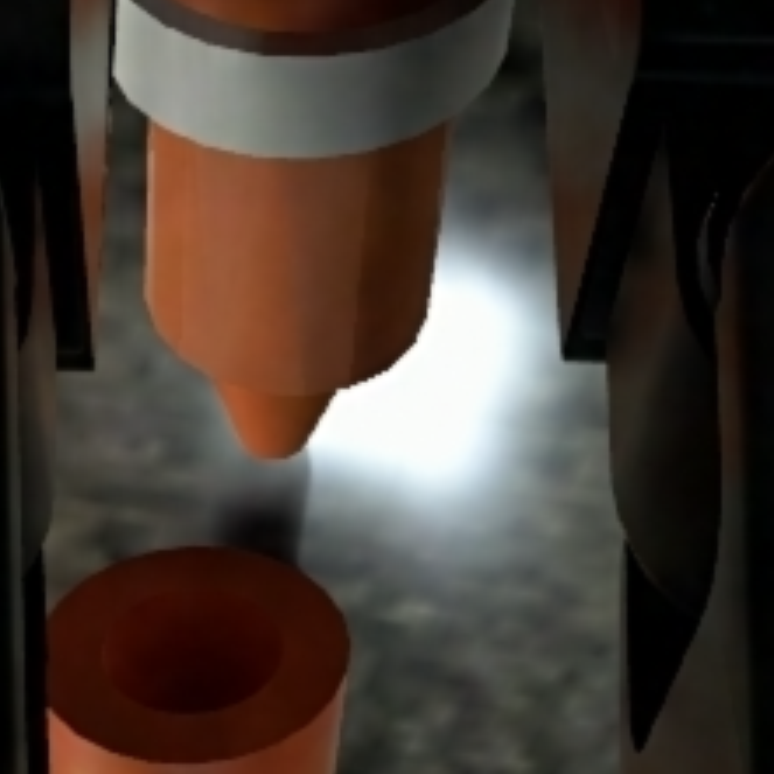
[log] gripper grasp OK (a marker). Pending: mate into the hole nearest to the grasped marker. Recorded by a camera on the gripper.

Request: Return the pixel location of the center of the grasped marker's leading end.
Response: [274, 434]
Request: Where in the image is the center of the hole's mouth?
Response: [193, 651]
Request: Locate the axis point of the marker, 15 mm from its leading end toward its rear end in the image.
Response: [289, 248]
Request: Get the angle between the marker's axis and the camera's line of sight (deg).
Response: 41.8
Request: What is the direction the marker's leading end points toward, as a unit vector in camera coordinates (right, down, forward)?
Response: [0.02, 0.73, 0.68]
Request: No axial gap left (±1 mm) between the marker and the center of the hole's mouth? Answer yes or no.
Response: no
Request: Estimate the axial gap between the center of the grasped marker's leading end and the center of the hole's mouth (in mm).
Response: 15.2
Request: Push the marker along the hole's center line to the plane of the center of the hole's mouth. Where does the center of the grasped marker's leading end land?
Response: [259, 623]
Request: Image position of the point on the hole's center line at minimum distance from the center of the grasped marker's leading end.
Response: [204, 461]
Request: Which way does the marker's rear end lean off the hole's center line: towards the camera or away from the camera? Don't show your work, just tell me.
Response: towards
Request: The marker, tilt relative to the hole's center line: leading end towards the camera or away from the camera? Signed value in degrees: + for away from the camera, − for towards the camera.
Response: 8.0
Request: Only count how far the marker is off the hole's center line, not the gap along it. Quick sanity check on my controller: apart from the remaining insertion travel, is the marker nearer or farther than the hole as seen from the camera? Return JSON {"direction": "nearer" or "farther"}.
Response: {"direction": "farther"}
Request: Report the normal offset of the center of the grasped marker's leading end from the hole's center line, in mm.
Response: 4.8
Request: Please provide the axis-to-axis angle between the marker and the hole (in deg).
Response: 8.0
